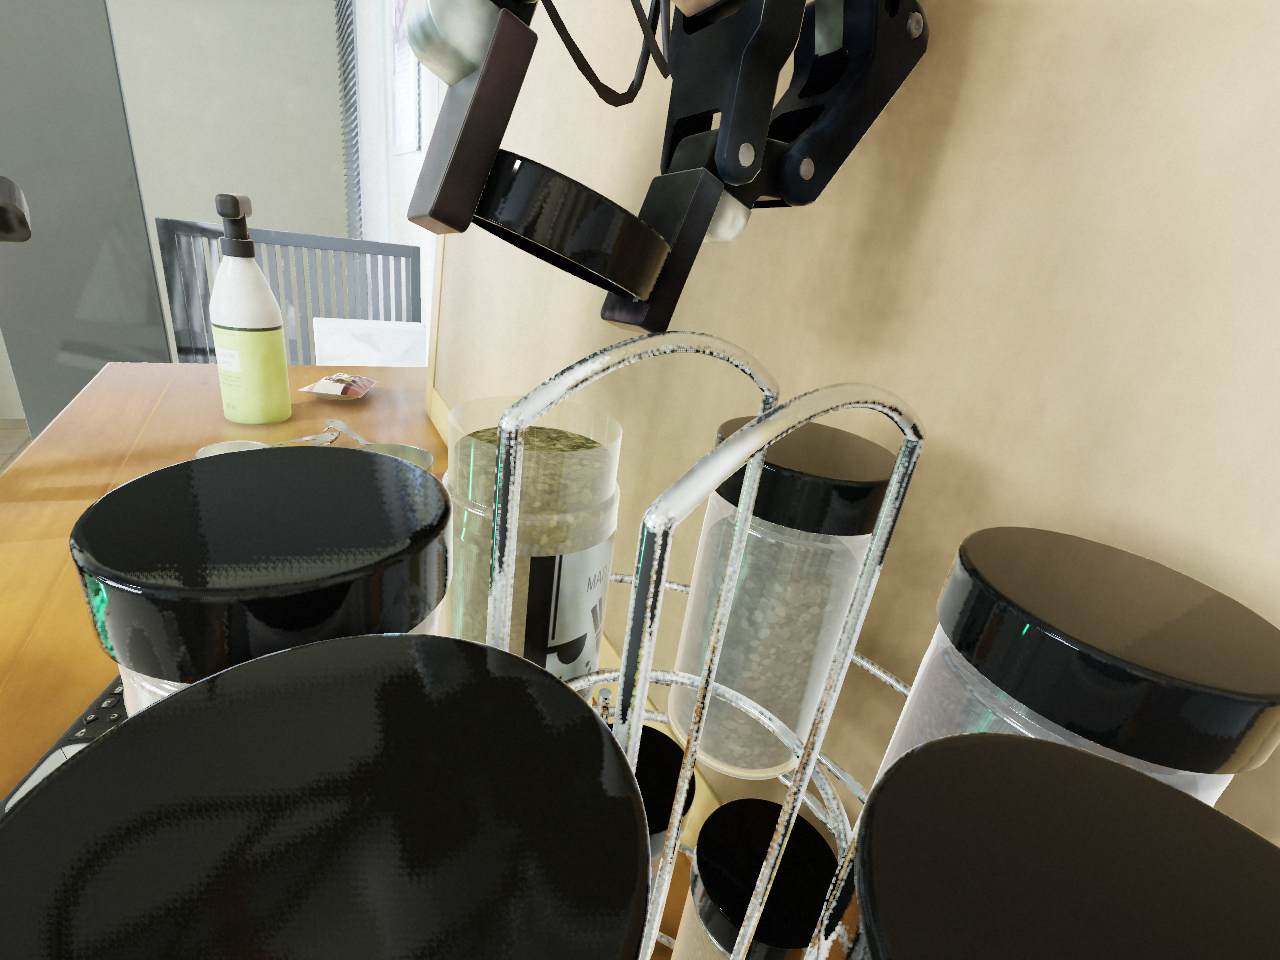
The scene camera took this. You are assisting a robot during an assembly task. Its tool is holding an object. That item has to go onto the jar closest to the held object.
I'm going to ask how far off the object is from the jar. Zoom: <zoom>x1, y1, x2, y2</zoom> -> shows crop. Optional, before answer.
<zoom>340, 140, 780, 580</zoom>
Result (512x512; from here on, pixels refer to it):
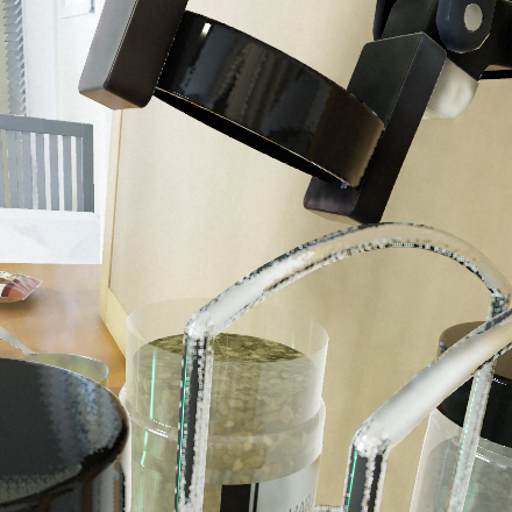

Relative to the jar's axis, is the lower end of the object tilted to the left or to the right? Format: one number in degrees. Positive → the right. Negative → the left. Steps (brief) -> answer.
Lower end at [249, 139]
10 mm back along its center line: [270, 87]
If it were straight, that would be at [253, 81]
The difference has a component of 17.3 px to the right
At about 5.53 px/mm, that's 17.3 / 5.53 = 3.1 mm
Its upper end leans asin(3.1 / 10) = 18° that way, so its lower end points to the left
Answer: -18

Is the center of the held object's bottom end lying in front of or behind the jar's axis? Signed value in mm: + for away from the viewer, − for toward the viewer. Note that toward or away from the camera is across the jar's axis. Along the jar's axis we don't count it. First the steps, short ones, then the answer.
Lower end at [249, 139], jar at [227, 362]
Gap along the axis ≈ 42.6 mm
Pushed straight on, it lands at [233, 351]
Its miss has a component of 11.1 px away from the viewer
Scale that way ≈ 1.71 px/mm
Offset = 11.1 / 1.71 = 6.5 mm
Answer: 6.5

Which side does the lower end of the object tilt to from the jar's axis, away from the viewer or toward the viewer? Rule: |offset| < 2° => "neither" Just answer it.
Toward
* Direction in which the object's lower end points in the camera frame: [-0.42, 0.89, 0.20]
